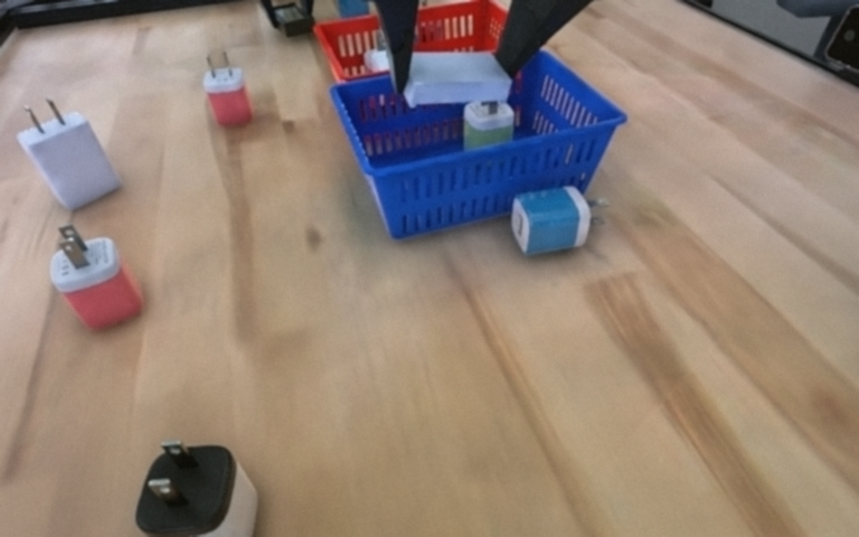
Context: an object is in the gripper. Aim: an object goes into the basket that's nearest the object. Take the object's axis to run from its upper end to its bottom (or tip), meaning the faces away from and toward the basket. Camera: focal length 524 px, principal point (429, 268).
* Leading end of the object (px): (450, 90)
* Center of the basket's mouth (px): (469, 100)
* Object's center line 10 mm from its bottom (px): (453, 74)
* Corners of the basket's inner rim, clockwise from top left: (334, 86), (540, 50), (623, 117), (371, 170)
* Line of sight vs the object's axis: 61.3°
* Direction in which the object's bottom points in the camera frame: [-0.14, 0.66, 0.74]
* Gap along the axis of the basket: 7.3 mm
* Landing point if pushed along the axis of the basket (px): (450, 102)

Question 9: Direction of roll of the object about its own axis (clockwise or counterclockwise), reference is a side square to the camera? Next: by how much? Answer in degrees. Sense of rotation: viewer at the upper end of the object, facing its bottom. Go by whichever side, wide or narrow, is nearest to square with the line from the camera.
Counterclockwise, 24.5°

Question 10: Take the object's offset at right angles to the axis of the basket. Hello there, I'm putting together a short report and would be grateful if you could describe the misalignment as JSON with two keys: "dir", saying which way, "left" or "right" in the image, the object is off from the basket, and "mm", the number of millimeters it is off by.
{"dir": "left", "mm": 11.4}

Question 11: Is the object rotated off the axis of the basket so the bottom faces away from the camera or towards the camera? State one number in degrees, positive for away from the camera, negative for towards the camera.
3.6

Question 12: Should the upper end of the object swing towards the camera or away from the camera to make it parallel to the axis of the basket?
Away

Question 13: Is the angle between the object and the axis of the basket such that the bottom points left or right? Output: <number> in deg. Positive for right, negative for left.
-10.5

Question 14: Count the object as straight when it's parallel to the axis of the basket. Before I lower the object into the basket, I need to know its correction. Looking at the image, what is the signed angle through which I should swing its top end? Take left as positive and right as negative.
10.5°
